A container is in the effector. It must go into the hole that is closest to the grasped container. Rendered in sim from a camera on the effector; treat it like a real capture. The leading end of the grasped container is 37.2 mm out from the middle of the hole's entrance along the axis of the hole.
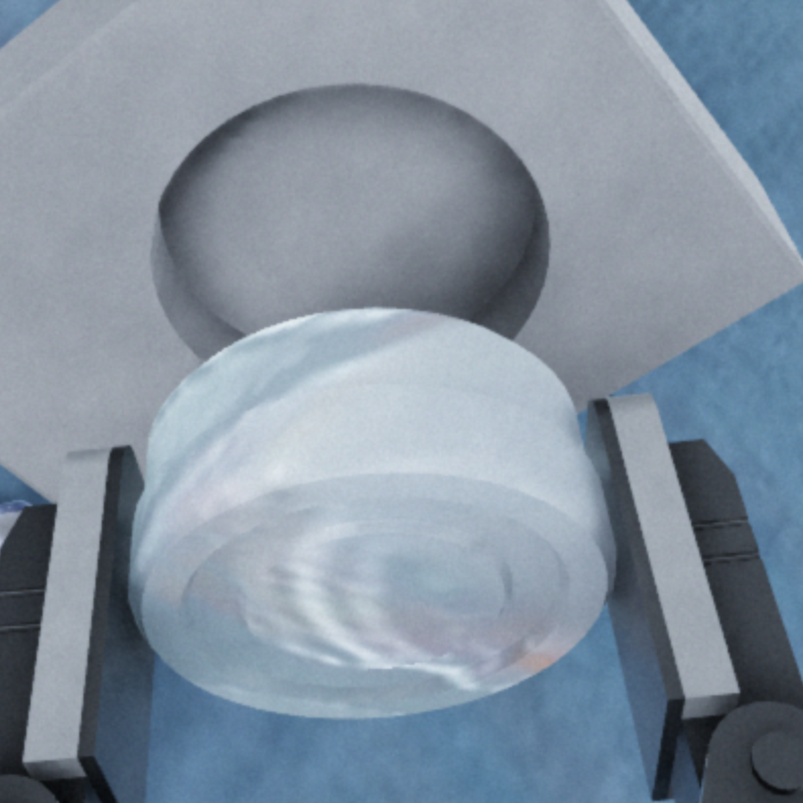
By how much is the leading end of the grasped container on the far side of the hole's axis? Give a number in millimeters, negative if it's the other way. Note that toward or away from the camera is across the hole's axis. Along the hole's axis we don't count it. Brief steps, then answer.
Leading end at (363, 444), hole at (351, 261)
Gap along the axis ≈ 37.2 mm
Pushed straight in, it lands at (353, 264)
Its miss has a component of 2.7 px to the far side
Scale that way ≈ 5.68 px/mm
Offset = 2.7 / 5.68 = 0.5 mm
=> 0.5
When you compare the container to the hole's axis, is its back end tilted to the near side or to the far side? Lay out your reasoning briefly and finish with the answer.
Leading end at (363, 444)
20 mm back along its center line: (375, 593)
If it were straight, that would be at (370, 574)
The difference has a component of 22.0 px to the far side
At about 6.3 px/mm, that's 22.0 / 6.3 = 3.5 mm
Its back end leans asin(3.5 / 20) = 10° that way, so its leading end points to the near side
=> far side
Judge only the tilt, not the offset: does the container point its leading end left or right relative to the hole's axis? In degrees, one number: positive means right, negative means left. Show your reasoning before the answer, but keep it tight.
Leading end at (363, 444)
20 mm back along its center line: (375, 593)
If it were straight, that would be at (370, 574)
The difference has a component of 3.2 px right
At about 9.27 px/mm, that's 3.2 / 9.27 = 0.3 mm
Its back end leans asin(0.3 / 20) = 1° that way, so its leading end points left
=> -1
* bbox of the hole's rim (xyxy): [149, 83, 548, 412]
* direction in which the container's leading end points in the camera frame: [-0.07, -0.68, 0.73]
